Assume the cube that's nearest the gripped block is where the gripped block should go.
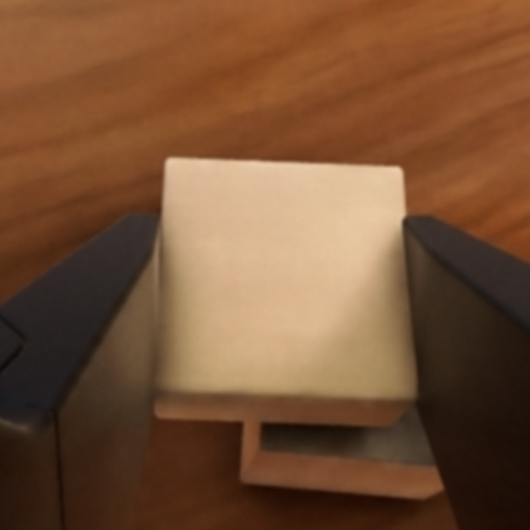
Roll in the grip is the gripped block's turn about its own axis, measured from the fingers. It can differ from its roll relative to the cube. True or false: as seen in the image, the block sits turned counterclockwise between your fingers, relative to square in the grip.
False
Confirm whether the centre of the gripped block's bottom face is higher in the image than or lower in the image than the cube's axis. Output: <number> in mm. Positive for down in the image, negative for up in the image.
-3.8
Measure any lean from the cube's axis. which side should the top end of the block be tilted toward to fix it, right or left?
right
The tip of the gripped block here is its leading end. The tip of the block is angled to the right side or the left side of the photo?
It is angled to the right side.
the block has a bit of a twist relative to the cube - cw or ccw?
ccw
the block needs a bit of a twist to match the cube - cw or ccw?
cw
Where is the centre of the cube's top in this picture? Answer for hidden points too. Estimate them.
(375, 345)
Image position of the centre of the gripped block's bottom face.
(273, 311)
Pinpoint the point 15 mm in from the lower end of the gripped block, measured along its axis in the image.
(283, 272)
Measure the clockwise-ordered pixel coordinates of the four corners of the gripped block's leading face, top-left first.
(167, 206), (380, 215), (391, 429), (154, 419)
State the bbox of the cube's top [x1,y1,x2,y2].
[258, 229, 490, 475]
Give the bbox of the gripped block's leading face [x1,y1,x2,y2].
[154, 206, 391, 429]
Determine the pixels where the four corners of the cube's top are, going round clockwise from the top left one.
(272, 229), (480, 253), (490, 475), (258, 449)
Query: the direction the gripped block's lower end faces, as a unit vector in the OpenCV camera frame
[-0.01, 0.45, 0.89]
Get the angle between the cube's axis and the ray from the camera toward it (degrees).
21°
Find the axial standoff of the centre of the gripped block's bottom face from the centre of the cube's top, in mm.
1.5 mm
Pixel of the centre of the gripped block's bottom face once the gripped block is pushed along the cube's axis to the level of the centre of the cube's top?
(271, 315)
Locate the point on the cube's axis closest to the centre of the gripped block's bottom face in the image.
(378, 342)
